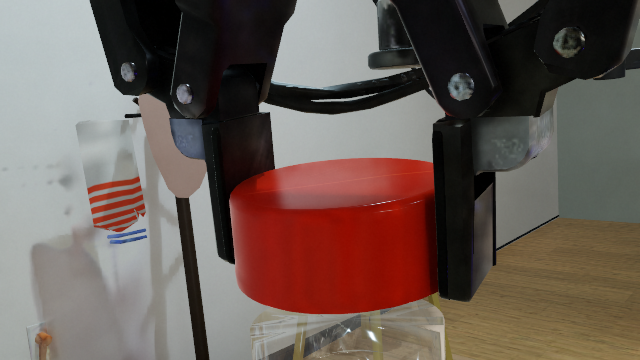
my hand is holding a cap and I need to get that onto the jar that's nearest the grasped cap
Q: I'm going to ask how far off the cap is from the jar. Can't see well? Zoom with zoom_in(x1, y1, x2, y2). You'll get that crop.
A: zoom_in(180, 20, 520, 360)
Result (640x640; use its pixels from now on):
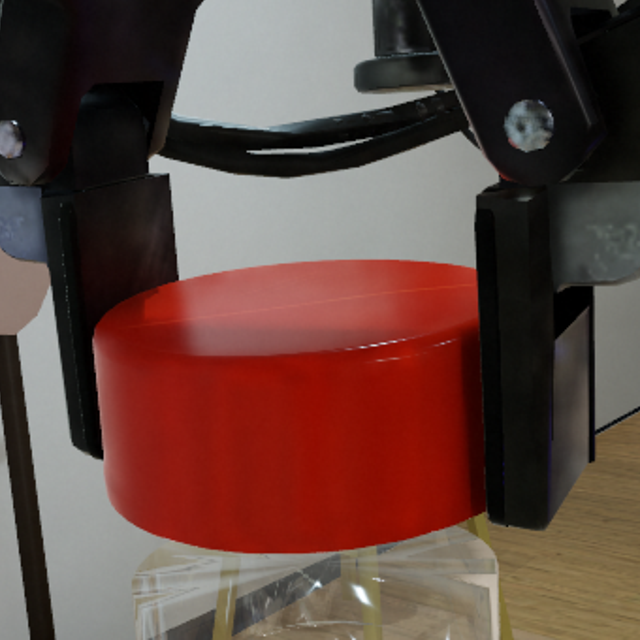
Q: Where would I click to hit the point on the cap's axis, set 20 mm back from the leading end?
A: [306, 314]
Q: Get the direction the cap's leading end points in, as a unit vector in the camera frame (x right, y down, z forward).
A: [0.09, 0.97, 0.22]
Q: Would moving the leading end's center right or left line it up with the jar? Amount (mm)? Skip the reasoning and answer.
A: Left, 1.7 mm
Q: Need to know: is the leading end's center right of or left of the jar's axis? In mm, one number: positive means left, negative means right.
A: -1.7
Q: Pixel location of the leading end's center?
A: [318, 460]
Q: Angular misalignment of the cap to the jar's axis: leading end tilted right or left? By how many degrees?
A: Right, 1°
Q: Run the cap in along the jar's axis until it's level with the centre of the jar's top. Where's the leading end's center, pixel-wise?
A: [326, 574]
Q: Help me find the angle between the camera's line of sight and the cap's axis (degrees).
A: 69°
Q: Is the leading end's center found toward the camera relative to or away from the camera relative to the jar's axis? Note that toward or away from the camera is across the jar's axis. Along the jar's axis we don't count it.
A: Toward
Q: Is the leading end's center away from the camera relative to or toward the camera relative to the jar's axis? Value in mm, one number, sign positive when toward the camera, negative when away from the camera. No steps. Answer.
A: +4.2
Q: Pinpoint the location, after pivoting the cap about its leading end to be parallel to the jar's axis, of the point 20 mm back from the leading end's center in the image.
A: [308, 311]
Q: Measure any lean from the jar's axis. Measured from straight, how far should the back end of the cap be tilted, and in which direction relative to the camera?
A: 5°, away from the camera
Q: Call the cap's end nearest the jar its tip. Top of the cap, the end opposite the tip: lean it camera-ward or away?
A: Away
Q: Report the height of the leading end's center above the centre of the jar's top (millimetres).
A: 15.7 mm
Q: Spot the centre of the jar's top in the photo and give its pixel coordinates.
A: [312, 563]
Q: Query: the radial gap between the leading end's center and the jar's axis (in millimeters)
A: 4.5 mm
